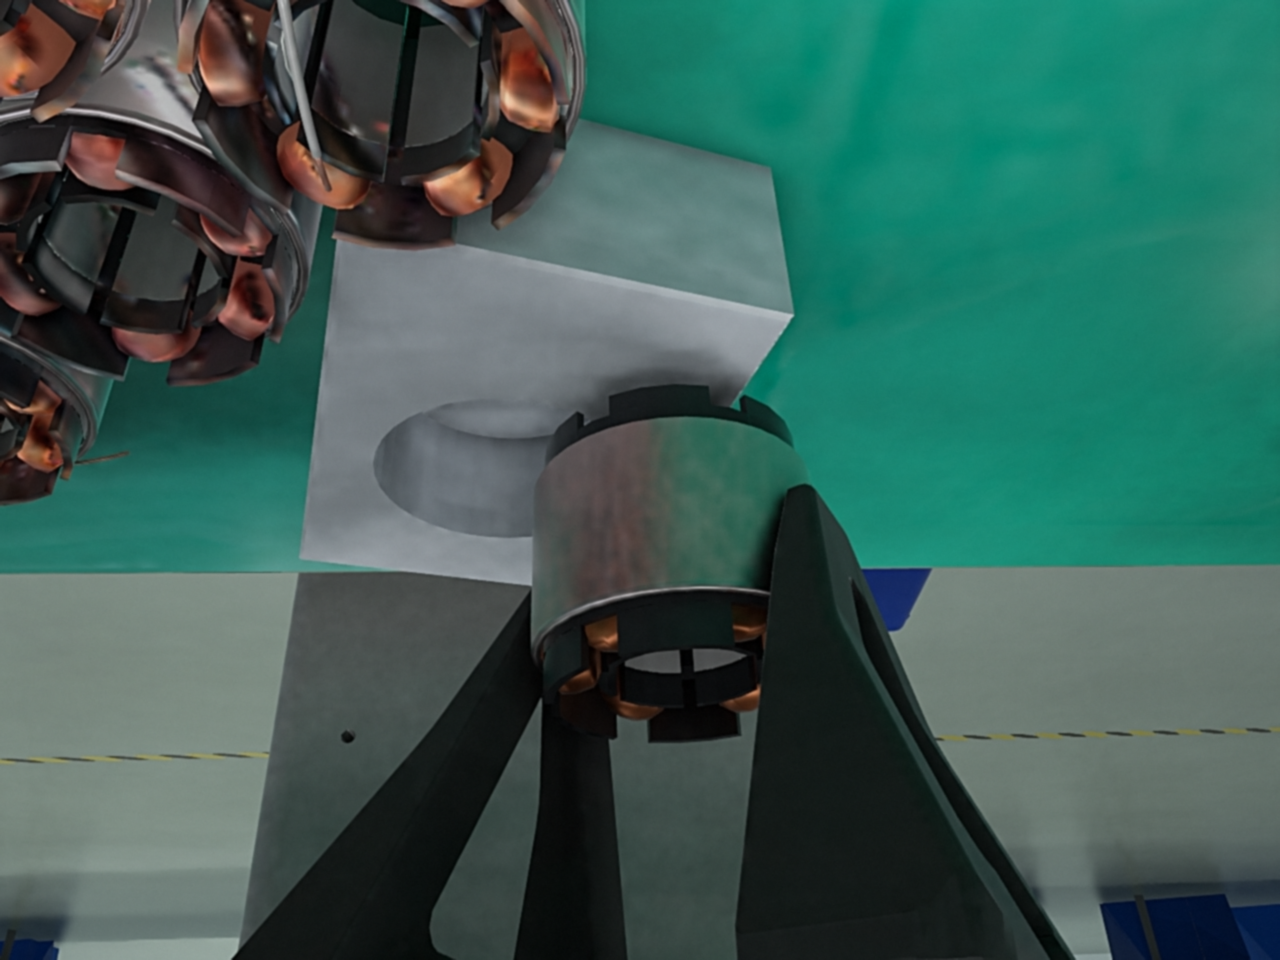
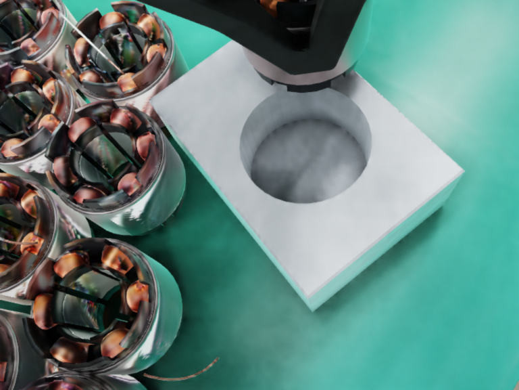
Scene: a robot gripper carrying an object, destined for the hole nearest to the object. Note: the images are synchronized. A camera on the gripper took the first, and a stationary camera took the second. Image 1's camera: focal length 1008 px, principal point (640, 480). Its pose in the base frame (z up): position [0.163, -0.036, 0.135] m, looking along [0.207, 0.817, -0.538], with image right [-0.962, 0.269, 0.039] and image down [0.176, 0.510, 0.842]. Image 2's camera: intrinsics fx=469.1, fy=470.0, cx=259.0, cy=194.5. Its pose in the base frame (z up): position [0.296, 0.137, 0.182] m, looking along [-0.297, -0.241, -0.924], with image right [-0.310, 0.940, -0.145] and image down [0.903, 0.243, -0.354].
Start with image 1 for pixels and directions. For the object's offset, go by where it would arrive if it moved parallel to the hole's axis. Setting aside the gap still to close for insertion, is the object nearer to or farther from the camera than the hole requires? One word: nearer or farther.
nearer

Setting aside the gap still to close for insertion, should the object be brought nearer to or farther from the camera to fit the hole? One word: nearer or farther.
farther

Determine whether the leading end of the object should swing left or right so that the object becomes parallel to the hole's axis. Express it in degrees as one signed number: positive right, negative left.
0

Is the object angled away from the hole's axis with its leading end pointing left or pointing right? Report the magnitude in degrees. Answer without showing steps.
0°

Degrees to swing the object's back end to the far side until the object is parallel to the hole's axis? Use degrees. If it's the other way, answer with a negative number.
-1
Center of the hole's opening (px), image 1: (503, 475)
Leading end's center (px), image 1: (669, 459)
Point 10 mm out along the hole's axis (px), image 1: (501, 522)
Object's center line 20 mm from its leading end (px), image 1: (677, 568)
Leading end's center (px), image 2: (304, 44)
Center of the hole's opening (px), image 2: (304, 141)
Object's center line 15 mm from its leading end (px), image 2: (303, 14)
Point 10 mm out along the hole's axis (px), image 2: (302, 127)
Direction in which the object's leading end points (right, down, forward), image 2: [0.13, 0.35, 0.93]
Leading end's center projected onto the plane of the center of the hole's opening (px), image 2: (306, 60)
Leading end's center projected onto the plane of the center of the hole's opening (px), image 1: (666, 413)
